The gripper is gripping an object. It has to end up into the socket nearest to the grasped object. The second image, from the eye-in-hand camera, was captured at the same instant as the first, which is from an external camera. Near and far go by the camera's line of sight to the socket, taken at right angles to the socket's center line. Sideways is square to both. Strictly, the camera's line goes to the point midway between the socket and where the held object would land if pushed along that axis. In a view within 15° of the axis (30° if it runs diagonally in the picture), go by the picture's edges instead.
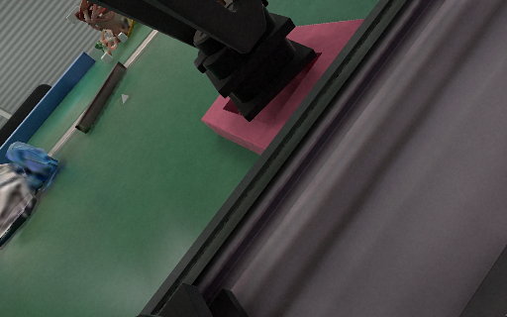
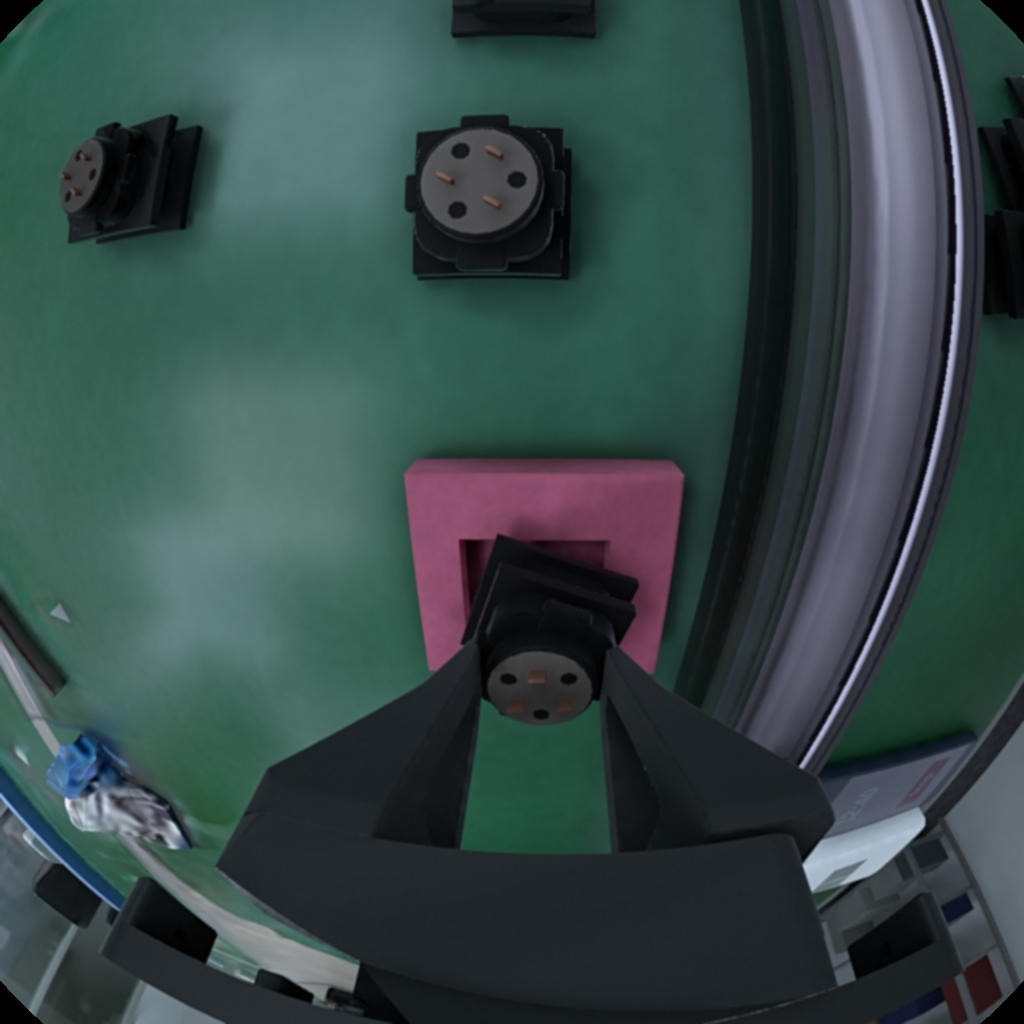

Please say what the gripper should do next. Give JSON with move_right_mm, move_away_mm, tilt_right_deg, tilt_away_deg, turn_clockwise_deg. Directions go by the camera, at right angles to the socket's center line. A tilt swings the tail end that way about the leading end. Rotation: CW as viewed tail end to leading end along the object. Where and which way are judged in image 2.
{"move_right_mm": -3.8, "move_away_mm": 0.2, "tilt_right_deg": 2, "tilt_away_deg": -1, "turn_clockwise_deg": -19}
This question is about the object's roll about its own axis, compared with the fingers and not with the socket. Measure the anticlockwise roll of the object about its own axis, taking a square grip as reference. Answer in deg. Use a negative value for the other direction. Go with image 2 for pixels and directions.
-18
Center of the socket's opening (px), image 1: (267, 83)
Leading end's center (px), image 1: (264, 75)
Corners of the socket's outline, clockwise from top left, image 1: (264, 52), (322, 52), (270, 125), (222, 109)
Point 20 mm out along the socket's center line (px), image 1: (243, 55)
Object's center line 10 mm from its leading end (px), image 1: (252, 61)
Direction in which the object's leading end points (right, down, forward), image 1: [0.62, 0.51, 0.59]
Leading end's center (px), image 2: (546, 610)
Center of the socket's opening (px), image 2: (534, 600)
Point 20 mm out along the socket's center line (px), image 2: (532, 638)
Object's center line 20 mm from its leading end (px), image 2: (542, 652)
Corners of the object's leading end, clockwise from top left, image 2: (497, 532), (638, 578), (586, 675), (461, 637)
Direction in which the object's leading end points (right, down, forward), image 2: [0.10, -0.39, 0.91]
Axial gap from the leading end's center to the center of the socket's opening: 6.2 mm
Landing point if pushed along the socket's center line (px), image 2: (546, 599)
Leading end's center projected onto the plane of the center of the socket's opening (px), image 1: (271, 84)
